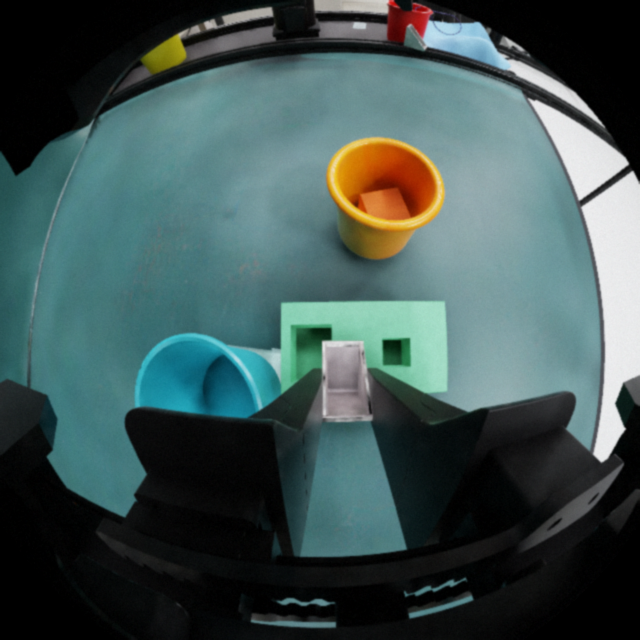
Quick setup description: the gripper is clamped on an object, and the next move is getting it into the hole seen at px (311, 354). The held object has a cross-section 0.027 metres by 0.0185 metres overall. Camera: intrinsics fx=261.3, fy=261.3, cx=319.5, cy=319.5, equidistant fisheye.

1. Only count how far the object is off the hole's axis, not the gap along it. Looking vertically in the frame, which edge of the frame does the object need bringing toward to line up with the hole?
The top edge

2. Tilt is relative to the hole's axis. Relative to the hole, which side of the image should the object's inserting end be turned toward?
Right

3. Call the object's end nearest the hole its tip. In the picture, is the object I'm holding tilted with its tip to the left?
Yes

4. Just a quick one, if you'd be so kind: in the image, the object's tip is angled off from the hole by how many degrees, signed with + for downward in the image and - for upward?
-9°

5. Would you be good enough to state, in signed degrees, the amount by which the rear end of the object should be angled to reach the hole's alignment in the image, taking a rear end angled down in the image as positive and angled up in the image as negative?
-9°

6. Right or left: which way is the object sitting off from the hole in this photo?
right

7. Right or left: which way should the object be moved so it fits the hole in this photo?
left

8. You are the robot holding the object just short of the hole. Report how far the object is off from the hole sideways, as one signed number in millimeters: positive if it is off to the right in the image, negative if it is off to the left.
+14.8 mm
